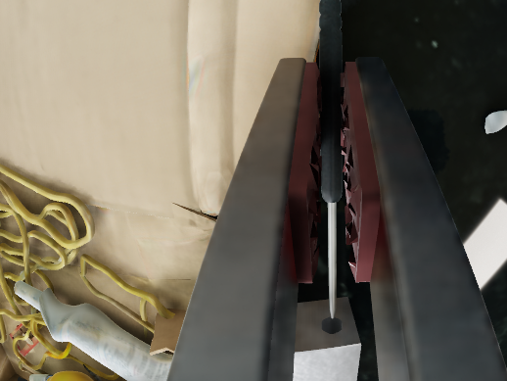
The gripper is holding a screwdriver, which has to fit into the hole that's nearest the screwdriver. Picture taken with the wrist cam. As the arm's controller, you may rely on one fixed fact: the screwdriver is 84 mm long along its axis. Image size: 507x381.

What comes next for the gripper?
Swing the screwdriver's tail end 16.9° closer to the camera, pivoting on its leading end. Move the screwdriver 1.7 mm closer to the camera. Then push it straight in.

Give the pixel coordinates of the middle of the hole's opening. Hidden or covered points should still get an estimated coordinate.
(331, 325)

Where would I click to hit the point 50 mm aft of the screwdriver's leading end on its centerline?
(330, 117)

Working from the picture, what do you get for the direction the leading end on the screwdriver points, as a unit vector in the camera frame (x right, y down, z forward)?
[0.01, 0.99, 0.16]

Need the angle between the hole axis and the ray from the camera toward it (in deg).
34.1°

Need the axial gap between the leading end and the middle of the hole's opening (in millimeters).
1.0 mm

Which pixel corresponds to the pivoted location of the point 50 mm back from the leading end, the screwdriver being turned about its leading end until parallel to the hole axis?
(333, 138)

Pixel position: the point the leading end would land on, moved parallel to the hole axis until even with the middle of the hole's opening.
(332, 319)

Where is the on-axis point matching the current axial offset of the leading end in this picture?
(331, 323)
